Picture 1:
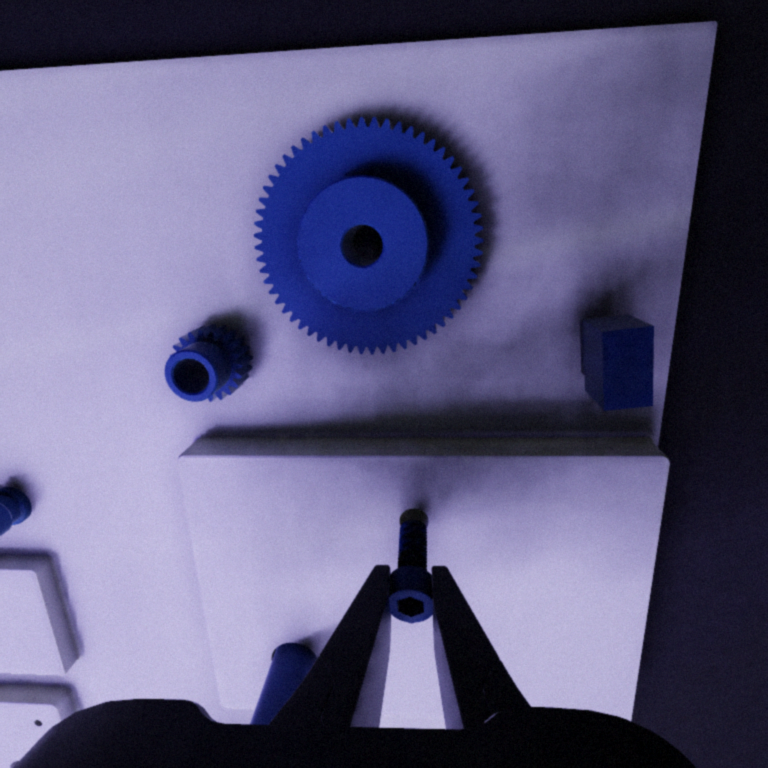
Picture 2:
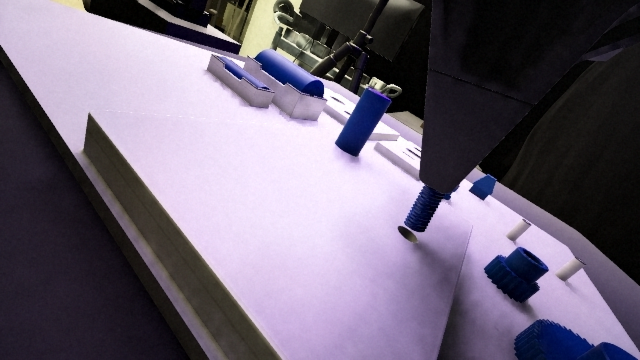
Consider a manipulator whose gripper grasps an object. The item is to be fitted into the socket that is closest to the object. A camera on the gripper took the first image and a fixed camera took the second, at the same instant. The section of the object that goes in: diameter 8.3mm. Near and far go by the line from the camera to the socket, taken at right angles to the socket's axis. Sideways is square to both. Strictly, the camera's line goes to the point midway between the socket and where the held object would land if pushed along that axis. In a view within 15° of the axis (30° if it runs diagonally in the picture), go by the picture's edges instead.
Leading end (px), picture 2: [413, 226]
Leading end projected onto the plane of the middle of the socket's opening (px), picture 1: [413, 521]
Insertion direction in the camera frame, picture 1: [0.08, -0.31, 0.95]
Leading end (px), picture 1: [413, 528]
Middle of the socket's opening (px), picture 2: [407, 234]
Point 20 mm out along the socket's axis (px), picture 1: [412, 562]
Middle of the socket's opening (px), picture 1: [414, 521]
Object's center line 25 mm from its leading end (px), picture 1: [410, 595]
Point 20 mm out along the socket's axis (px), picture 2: [440, 194]
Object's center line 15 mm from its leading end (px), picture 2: [432, 193]
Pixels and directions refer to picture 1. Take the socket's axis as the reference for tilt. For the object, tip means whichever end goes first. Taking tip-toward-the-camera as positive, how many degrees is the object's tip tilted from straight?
9 degrees
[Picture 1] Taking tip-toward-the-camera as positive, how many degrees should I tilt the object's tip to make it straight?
-9 degrees
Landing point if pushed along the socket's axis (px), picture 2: [408, 233]
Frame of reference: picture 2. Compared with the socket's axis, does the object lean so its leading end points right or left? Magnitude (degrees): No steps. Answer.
Right, 9°
